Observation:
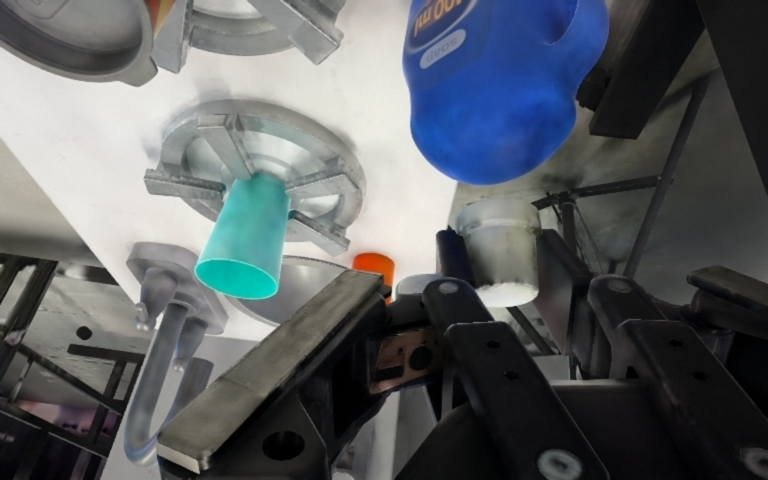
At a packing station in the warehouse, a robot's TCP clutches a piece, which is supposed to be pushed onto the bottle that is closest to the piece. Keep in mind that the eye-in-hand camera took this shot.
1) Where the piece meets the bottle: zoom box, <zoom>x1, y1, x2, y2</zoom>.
<zoom>360, 140, 590, 370</zoom>
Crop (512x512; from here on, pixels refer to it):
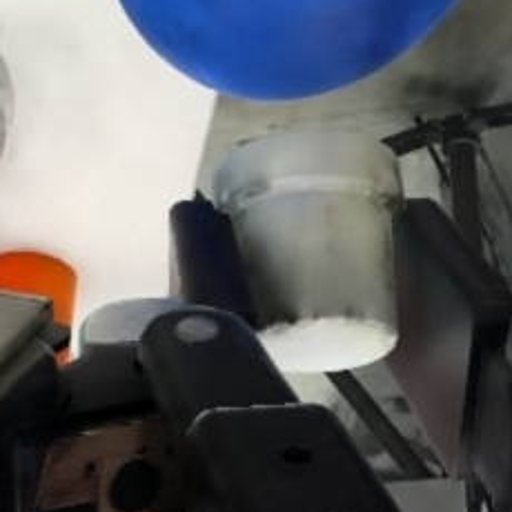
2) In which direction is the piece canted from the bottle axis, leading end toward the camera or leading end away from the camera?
toward
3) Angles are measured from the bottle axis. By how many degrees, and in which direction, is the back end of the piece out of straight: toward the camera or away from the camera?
6°, away from the camera
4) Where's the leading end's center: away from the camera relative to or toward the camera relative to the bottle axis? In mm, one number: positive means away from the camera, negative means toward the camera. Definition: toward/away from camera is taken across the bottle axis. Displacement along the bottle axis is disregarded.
+5
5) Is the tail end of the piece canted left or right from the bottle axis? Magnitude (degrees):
right, 5°
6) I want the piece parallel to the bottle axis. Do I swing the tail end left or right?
left
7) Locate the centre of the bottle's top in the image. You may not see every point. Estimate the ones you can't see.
[302, 62]
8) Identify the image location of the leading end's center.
[303, 176]
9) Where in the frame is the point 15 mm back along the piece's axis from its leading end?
[312, 277]
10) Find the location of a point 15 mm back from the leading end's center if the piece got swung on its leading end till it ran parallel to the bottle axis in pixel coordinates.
[303, 271]
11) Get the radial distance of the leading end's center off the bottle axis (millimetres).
5 mm
